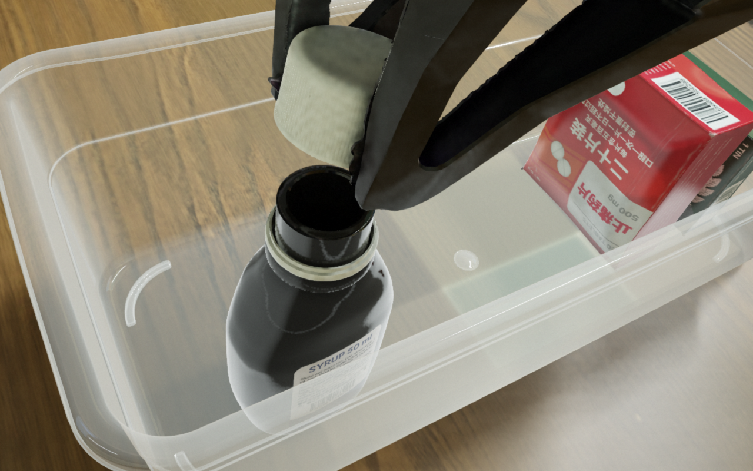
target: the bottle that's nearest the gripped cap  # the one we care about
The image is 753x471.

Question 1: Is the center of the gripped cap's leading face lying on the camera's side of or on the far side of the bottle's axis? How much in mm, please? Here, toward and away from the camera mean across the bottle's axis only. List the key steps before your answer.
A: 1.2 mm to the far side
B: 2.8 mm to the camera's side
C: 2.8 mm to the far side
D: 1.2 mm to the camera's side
Leading end at (344, 127), bottle at (326, 199)
Gap along the axis ≈ 26.7 mm
Pushed straight on, it lands at (332, 209)
Its miss has a component of 8.9 px towards the camera
Scale that way ≈ 3.14 px/mm
Offset = 8.9 / 3.14 = 2.8 mm
So: B

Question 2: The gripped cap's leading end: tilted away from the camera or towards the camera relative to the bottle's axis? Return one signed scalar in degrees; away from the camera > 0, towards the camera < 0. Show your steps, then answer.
If it were straight, the gripped cap would be seen about 48° from end-on
It's seen about 59° from end-on
Its back end leans 59 - 48 = 11° away from the camera, so its leading end points towards the camera
So: -11

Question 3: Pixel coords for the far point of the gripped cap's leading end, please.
(347, 93)

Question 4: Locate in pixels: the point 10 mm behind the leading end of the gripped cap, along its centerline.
(356, 85)

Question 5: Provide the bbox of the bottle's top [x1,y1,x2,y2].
[276, 163, 375, 239]

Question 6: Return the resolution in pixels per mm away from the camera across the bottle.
3.1

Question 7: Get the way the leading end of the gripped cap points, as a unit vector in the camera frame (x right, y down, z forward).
[-0.27, 0.73, 0.63]

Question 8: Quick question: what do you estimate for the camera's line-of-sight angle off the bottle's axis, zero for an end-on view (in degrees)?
41

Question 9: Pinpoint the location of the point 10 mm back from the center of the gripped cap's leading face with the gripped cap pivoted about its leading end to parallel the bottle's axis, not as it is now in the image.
(350, 89)

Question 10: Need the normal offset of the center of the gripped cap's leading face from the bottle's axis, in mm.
3.3
